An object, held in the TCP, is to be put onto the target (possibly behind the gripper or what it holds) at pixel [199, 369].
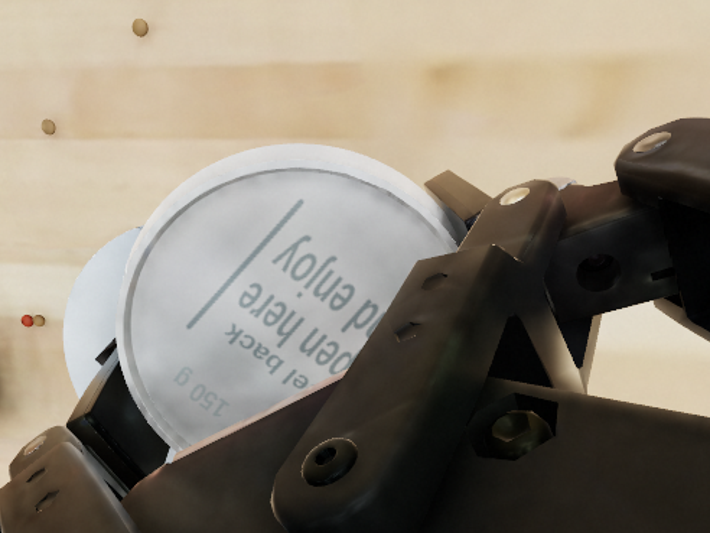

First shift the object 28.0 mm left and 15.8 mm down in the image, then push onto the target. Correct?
Not yet. Swing the object's tail end 11° left, pivoting on its leading end. Then make that move, and push it straight on.

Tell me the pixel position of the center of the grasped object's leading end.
(301, 329)

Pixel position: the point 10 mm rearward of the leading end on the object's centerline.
(299, 348)

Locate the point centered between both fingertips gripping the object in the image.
(296, 279)

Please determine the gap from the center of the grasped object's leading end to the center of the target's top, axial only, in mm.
7.3

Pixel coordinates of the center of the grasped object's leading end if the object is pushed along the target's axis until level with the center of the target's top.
(307, 318)

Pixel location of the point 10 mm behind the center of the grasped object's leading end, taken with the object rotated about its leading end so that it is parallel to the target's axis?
(291, 348)

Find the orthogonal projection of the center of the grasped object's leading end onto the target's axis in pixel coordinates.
(188, 383)
